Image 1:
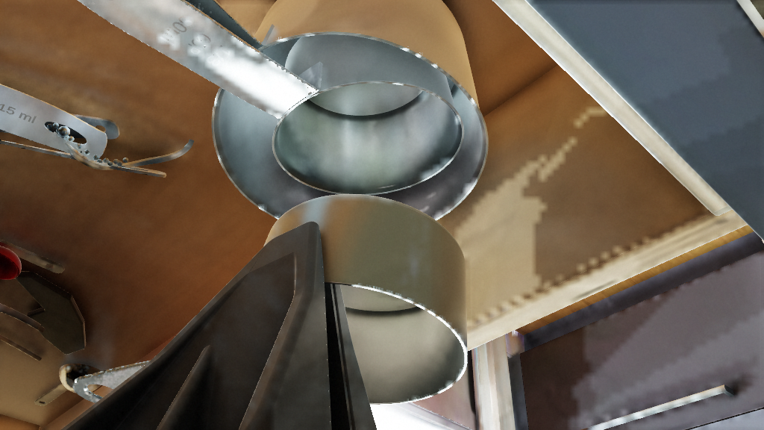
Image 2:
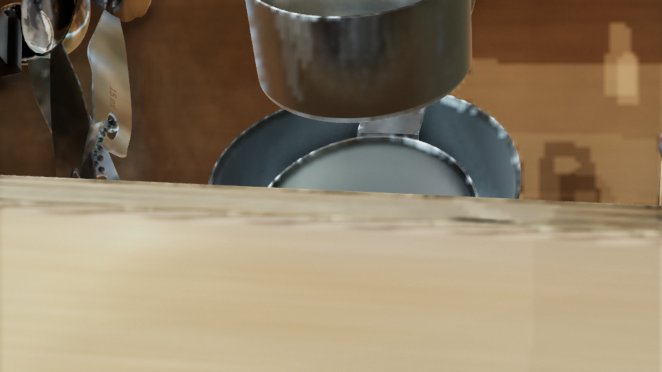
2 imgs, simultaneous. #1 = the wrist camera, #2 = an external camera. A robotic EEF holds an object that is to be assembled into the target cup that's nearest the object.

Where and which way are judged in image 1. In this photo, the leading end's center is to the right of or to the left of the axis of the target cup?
right

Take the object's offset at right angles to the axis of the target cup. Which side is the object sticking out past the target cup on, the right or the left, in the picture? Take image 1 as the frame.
right

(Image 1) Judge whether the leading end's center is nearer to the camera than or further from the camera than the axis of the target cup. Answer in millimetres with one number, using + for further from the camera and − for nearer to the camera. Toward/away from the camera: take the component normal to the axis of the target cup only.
1.6

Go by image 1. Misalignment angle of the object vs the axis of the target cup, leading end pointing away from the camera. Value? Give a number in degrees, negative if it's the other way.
2

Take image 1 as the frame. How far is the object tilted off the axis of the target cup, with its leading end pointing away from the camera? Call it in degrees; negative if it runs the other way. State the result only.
2

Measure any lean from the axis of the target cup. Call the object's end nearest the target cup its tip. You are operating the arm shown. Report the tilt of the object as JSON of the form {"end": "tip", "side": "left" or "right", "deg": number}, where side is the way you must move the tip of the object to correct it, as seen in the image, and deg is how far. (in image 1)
{"end": "tip", "side": "left", "deg": 5}
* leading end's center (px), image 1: (365, 257)
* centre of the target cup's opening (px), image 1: (351, 148)
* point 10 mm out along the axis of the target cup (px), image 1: (349, 172)
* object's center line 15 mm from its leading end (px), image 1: (358, 303)
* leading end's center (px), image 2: (363, 71)
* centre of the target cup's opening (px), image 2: (368, 182)
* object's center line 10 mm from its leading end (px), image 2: (360, 36)
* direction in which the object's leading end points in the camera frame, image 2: [0.08, 0.83, 0.55]
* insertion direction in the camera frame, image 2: [0.08, 0.78, 0.62]
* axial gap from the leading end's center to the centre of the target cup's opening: 40.0 mm
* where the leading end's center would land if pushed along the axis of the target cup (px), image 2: (374, 196)
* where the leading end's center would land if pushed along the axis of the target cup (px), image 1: (370, 153)
